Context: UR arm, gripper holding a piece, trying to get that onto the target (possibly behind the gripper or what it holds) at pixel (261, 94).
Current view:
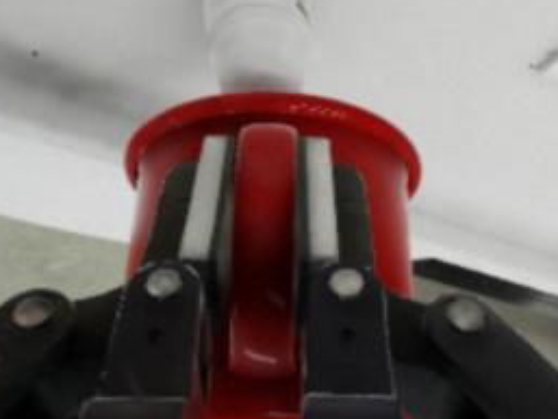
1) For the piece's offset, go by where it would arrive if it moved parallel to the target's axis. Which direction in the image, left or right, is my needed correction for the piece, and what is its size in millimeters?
Left, 3 mm
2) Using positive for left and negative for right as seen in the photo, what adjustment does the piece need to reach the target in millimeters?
+3 mm
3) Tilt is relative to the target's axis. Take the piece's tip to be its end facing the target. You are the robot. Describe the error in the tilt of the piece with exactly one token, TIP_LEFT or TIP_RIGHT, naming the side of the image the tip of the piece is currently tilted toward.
TIP_RIGHT
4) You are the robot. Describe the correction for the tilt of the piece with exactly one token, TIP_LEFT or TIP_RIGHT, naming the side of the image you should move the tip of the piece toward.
TIP_LEFT
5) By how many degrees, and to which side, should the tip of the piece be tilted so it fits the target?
4° to the left
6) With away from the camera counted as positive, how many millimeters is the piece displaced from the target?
7 mm
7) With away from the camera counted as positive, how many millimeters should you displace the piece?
-7 mm
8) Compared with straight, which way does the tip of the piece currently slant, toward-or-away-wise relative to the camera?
Toward the camera
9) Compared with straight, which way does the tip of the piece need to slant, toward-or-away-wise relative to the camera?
Away from the camera
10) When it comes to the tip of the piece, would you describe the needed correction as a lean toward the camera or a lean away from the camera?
Away
